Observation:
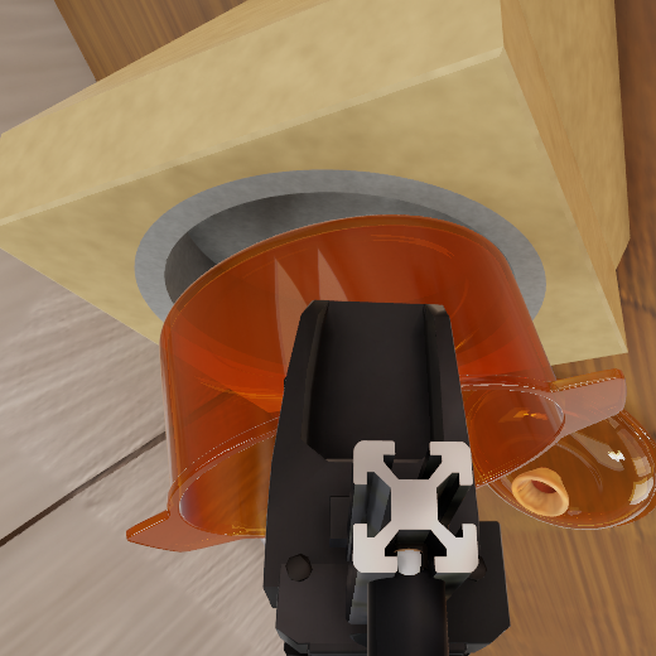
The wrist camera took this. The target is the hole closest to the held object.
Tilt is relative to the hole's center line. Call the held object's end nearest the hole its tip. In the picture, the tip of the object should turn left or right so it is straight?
right

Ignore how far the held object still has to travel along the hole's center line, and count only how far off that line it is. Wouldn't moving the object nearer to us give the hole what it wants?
No

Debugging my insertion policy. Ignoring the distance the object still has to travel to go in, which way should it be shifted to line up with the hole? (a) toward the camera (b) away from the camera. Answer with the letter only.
b

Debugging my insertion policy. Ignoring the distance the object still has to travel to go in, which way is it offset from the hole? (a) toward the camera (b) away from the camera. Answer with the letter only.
a

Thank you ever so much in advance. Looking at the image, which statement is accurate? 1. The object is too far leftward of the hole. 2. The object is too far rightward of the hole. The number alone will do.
1

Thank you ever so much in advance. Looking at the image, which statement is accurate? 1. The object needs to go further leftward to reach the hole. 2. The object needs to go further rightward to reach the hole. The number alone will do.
2

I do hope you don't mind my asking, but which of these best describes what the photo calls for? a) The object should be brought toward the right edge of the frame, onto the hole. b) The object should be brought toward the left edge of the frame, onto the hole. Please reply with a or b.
a
